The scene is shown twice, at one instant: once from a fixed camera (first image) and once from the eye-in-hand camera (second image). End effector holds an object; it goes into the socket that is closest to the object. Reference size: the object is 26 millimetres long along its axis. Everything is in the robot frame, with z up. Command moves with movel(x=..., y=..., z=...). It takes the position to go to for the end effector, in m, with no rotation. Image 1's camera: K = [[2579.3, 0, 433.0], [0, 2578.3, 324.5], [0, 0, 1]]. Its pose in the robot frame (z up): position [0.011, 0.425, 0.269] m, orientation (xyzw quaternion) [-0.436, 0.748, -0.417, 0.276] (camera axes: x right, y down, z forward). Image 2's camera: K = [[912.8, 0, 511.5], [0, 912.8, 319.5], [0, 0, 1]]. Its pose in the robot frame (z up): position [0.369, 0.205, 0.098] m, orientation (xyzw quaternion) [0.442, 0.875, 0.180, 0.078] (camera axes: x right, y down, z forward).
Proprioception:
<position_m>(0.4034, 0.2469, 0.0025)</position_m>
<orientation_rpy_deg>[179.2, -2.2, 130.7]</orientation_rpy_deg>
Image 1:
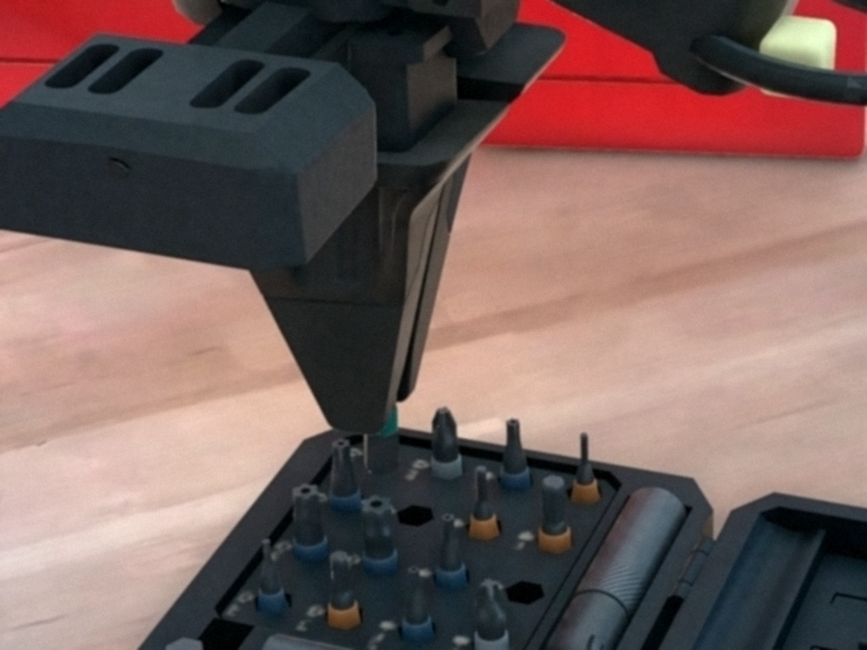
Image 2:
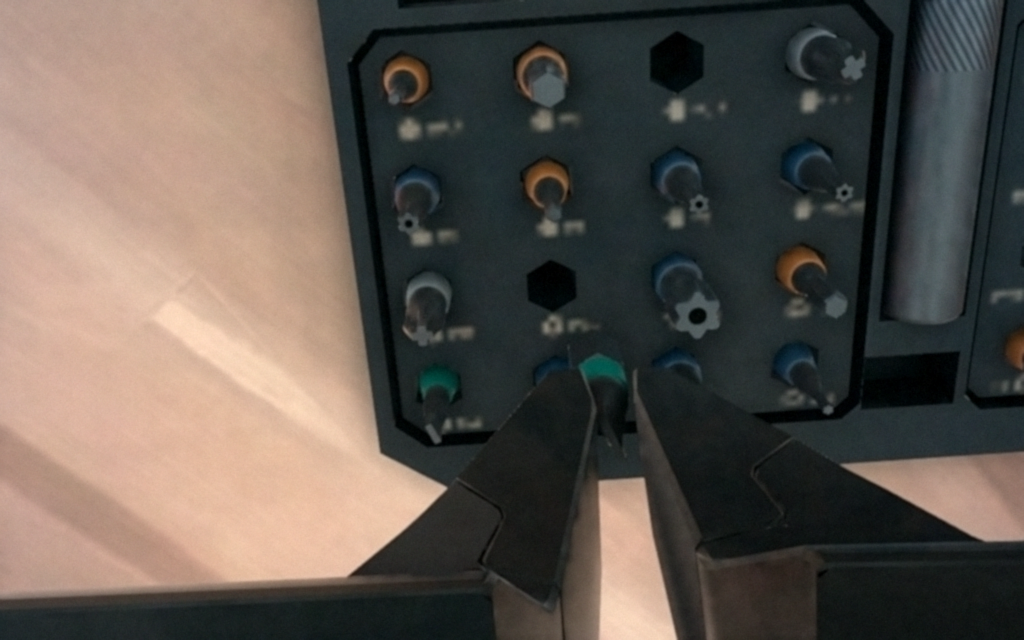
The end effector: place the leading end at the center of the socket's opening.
movel(x=0.4025, y=0.2405, z=-0.0109)

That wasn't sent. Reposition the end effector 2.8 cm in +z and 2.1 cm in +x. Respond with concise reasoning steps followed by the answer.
Now at (0.4034, 0.2469, 0.0025)
Move by (0.0210, 0.0000, 0.0280)
x: 0.4034 + 0.0210 = 0.4244
y: 0.2469 + 0.0000 = 0.2469
z: 0.0025 + 0.0280 = 0.0305
Answer: movel(x=0.4244, y=0.2469, z=0.0305)
